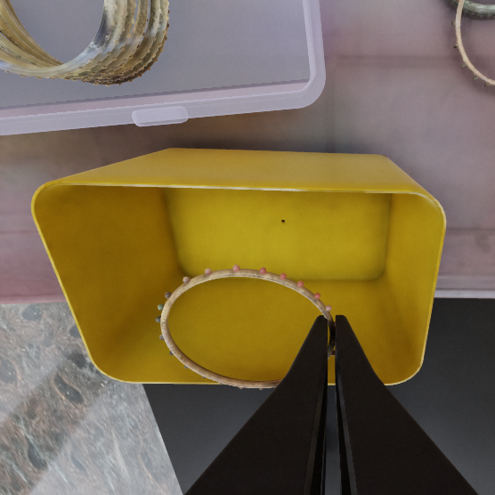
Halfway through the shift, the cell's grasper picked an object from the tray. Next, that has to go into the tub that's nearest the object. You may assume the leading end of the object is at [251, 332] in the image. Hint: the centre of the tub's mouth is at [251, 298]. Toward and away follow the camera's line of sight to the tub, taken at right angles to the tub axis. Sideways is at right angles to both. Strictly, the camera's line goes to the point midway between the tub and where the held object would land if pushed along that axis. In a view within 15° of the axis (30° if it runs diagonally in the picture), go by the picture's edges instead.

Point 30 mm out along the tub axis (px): [223, 369]
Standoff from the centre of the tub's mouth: 10.1 mm
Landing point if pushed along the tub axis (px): [258, 312]

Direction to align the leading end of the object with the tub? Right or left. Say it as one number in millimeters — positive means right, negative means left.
-3.9

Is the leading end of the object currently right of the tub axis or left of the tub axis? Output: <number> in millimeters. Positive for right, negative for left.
+3.9

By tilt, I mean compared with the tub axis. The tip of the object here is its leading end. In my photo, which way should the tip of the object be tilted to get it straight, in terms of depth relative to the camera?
Away from the camera

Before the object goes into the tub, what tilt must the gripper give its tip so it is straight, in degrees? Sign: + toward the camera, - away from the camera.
-6.7°

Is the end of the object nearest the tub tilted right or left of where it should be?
left

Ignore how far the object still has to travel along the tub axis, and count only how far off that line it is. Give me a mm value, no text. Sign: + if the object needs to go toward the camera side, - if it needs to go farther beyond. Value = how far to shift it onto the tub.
4.7
